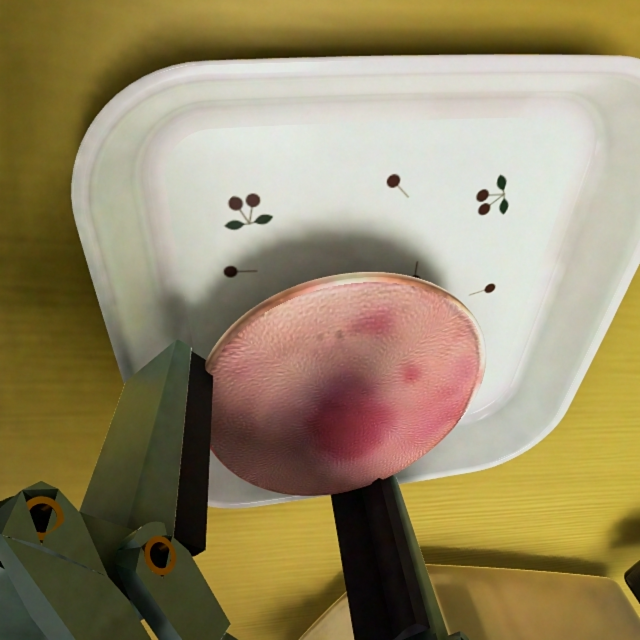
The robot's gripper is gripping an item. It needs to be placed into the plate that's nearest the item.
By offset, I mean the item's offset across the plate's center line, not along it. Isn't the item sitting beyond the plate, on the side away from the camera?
Yes
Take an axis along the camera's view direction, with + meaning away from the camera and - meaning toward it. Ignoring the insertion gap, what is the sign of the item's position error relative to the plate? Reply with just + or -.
+
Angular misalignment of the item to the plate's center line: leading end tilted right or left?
Left
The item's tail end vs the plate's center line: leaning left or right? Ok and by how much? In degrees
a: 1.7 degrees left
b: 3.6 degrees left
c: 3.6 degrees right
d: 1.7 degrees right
d
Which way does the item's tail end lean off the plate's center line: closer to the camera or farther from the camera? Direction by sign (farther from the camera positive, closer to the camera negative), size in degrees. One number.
-1.2
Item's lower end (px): (345,396)
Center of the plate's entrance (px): (387,342)
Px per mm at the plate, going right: 3.4
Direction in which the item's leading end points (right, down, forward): [-0.21, -0.58, 0.79]
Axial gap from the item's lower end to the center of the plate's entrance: 7.1 mm
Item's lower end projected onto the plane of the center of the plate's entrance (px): (339,379)
